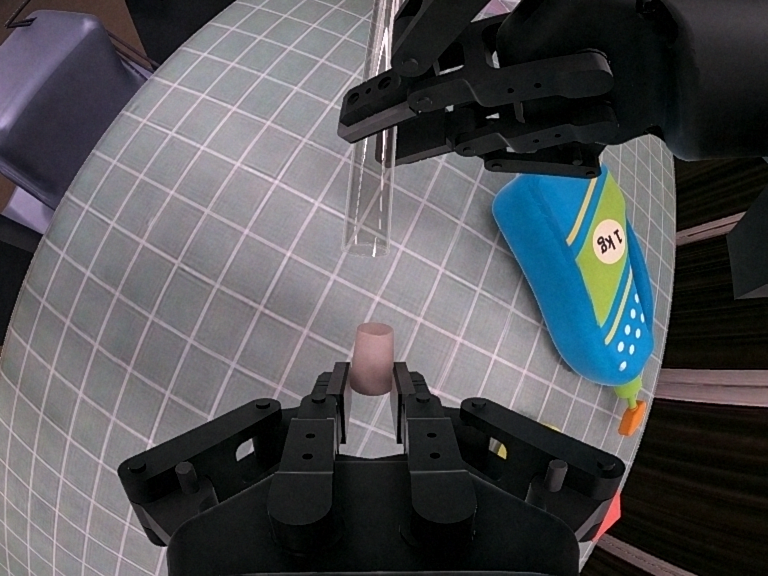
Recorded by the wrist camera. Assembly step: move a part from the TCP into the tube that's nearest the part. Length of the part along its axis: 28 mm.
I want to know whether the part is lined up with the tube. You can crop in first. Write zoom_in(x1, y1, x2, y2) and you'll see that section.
zoom_in(240, 230, 480, 470)
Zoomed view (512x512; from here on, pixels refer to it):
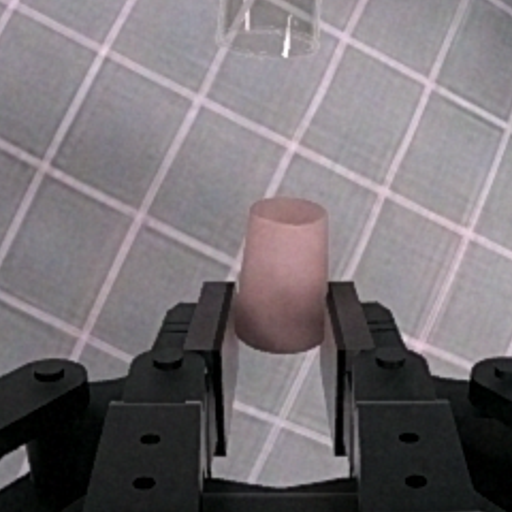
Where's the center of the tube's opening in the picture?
[267, 46]
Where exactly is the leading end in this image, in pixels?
[289, 209]
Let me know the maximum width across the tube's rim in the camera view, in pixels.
91
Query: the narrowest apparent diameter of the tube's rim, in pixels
24
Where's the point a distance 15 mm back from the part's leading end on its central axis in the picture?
[284, 278]
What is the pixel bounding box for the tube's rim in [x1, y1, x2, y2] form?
[221, 33, 312, 58]
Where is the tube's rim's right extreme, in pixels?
[312, 50]
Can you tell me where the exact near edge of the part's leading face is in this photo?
[289, 224]
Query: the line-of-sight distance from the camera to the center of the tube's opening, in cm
13.4 cm
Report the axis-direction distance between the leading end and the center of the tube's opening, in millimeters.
29.2
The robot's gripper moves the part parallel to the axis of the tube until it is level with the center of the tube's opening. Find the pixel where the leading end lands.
[298, 63]
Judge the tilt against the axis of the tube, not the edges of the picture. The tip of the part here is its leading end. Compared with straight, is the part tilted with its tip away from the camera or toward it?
It's tilted with its tip toward the camera.
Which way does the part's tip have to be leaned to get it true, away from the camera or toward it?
Away
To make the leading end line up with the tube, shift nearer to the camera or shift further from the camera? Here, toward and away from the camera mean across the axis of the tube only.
Nearer
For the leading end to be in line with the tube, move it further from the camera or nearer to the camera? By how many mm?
11.4 mm nearer
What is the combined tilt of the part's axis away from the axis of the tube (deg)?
23
